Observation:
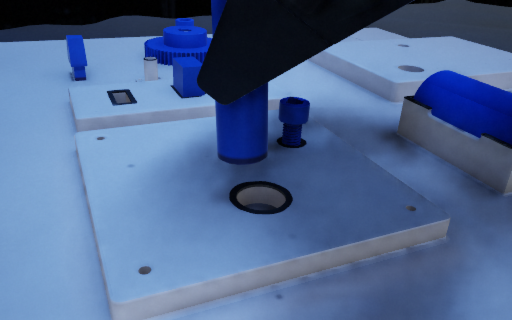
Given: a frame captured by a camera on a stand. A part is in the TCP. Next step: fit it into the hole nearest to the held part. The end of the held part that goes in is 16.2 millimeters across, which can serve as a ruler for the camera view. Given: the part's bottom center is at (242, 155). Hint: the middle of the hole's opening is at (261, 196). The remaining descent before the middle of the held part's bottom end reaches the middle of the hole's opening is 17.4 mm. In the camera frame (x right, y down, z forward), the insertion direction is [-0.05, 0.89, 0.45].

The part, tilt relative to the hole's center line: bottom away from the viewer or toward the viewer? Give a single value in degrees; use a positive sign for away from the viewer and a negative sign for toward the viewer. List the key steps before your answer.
If it were straight, the part would be seen about 64° from end-on
It's seen about 68° from end-on
Its tail end leans 68 - 64 = 4° away from the viewer, so its bottom points toward the viewer
Answer: -4

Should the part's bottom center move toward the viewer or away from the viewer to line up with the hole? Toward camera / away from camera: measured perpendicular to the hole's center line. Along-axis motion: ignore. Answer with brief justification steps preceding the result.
Bottom at (242, 155), hole at (261, 196)
Gap along the axis ≈ 17.4 mm
Pushed straight in, it lands at (240, 201)
Its miss has a component of 6.1 px toward the viewer
Scale that way ≈ 1.54 px/mm
Offset = 6.1 / 1.54 = 4.0 mm
Answer: away

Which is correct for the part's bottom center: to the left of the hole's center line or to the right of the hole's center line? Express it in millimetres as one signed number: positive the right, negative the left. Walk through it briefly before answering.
Bottom at (242, 155), hole at (261, 196)
Gap along the axis ≈ 17.4 mm
Pushed straight in, it lands at (240, 201)
Its miss has a component of 20.1 px to the left
Scale that way ≈ 2.93 px/mm
Offset = 20.1 / 2.93 = 6.9 mm
Answer: -6.9

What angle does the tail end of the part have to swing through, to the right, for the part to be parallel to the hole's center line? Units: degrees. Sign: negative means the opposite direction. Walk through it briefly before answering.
Bottom at (242, 155)
10 mm back along its center line: (242, 125)
If it were straight, that would be at (243, 126)
The difference has a component of 1.9 px to the left
At about 3.21 px/mm, that's 1.9 / 3.21 = 0.6 mm
Its tail end leans asin(0.6 / 10) = 3° that way, so its bottom points to the right
Answer: +3
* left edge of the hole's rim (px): (236, 195)
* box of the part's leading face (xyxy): [217, 146, 267, 165]
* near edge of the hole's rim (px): (261, 210)
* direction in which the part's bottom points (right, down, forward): [0.01, 0.93, 0.38]
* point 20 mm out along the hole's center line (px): (264, 144)
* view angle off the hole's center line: 59°
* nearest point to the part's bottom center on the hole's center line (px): (264, 151)
